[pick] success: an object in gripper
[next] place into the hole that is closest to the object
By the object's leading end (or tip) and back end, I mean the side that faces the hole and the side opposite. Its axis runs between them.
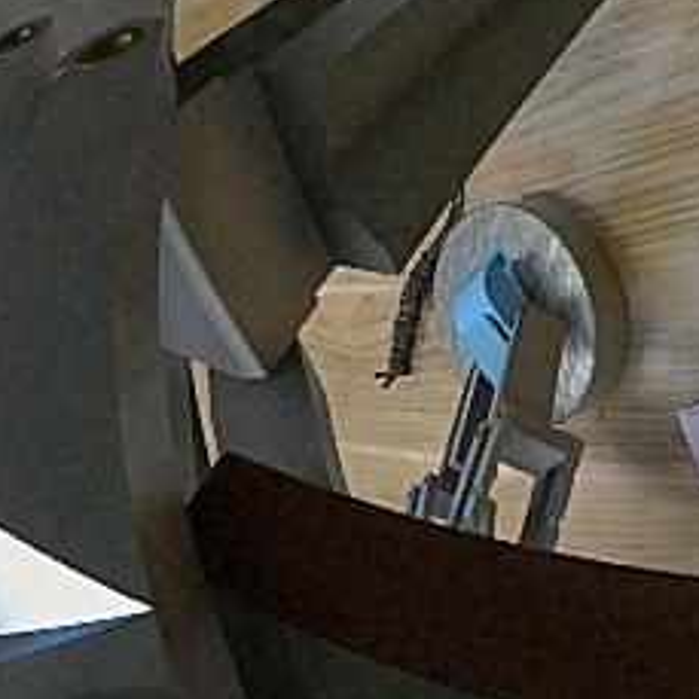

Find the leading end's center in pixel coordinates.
x=511, y=316
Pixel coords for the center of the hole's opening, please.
x=505, y=318
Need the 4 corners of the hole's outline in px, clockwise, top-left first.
x=500, y=250, x=554, y=347, x=512, y=384, x=462, y=291
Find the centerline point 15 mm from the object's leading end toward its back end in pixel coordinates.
x=490, y=329
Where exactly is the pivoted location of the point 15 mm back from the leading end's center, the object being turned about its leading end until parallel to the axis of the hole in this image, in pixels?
x=488, y=320
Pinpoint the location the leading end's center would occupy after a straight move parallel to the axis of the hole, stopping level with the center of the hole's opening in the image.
x=530, y=313
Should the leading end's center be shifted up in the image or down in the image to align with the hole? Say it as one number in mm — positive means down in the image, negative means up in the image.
0
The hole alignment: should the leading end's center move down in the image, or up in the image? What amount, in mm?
0 mm
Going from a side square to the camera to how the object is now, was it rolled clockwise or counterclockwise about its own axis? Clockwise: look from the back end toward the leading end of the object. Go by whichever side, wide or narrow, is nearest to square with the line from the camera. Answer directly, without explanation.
Counterclockwise
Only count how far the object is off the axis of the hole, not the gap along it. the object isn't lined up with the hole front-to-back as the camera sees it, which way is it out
forward, toward the camera
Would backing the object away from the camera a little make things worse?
No
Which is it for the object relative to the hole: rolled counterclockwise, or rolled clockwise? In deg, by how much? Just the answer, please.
2° clockwise
